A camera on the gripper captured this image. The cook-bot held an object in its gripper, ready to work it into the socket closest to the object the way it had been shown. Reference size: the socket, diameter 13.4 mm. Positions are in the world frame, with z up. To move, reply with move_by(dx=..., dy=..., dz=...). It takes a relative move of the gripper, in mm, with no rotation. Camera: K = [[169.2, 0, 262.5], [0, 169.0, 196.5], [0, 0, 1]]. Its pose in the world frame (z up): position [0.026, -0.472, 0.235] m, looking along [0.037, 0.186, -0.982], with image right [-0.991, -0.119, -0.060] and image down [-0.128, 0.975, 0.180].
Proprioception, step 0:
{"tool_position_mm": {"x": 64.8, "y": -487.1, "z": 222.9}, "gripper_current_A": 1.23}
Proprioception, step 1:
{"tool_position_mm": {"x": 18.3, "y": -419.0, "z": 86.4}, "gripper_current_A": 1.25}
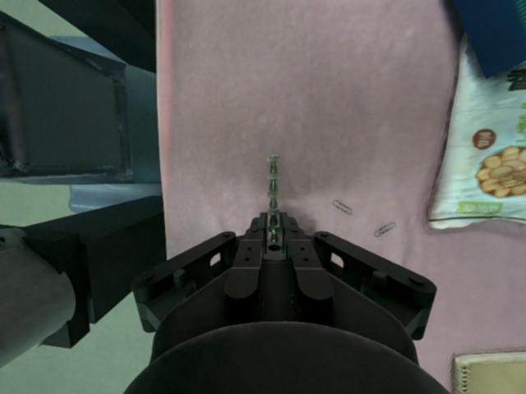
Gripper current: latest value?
1.25 A
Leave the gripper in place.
move_by(dx=0.0, dy=0.0, dz=0.0)
